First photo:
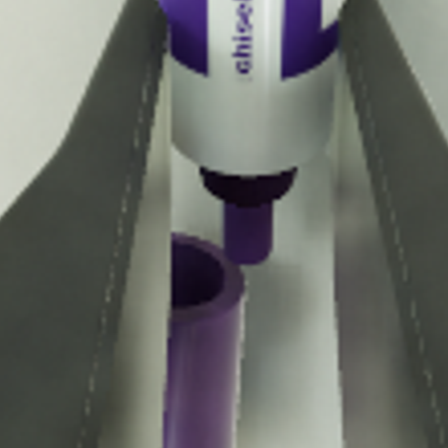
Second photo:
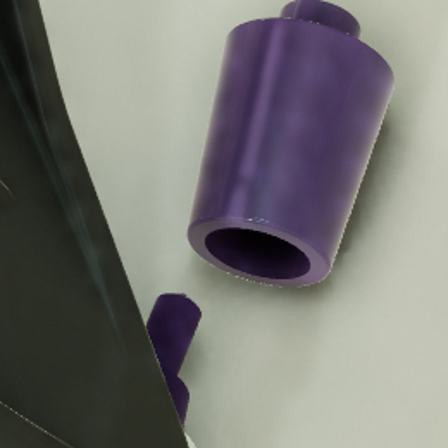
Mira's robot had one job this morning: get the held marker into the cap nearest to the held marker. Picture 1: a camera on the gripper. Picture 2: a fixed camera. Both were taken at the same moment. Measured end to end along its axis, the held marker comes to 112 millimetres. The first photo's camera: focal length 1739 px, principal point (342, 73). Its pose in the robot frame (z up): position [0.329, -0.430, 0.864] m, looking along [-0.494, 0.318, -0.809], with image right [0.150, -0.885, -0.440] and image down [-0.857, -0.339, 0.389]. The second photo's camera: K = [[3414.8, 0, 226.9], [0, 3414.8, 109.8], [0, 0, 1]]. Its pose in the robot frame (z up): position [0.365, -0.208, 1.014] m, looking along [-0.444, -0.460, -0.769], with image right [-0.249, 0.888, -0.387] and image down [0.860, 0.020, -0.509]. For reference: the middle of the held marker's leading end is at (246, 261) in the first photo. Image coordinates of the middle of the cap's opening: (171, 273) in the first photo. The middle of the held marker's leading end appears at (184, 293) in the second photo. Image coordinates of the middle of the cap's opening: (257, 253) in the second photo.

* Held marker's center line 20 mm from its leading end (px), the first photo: (249, 110)
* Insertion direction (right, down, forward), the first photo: [-0.15, 0.86, 0.49]
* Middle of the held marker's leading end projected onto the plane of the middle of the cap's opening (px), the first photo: (241, 297)

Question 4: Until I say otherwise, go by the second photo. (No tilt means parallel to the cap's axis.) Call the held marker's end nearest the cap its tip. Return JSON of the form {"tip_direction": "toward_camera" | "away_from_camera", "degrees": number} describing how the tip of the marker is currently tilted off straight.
{"tip_direction": "away_from_camera", "degrees": 11.0}

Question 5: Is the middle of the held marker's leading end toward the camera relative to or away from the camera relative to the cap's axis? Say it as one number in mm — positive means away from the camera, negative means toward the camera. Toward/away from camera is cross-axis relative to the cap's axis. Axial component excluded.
+4.7

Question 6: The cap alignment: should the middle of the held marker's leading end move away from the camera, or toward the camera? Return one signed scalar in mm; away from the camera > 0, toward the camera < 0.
-4.7
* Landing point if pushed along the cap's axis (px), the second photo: (195, 255)
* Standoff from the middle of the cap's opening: 4.5 mm
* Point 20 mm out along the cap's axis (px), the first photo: (193, 106)

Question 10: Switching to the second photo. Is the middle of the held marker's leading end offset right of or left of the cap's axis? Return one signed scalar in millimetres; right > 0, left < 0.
-6.1

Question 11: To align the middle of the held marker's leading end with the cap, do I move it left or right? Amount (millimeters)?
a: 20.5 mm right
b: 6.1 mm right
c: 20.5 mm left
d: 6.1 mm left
b

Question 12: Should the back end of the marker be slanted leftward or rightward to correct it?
It should be slanted rightward.

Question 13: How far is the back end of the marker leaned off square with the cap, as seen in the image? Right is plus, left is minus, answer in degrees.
-5.1°
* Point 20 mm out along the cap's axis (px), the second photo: (209, 430)

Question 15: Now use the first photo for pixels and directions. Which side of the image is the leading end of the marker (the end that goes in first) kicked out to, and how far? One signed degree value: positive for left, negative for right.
-6.0°
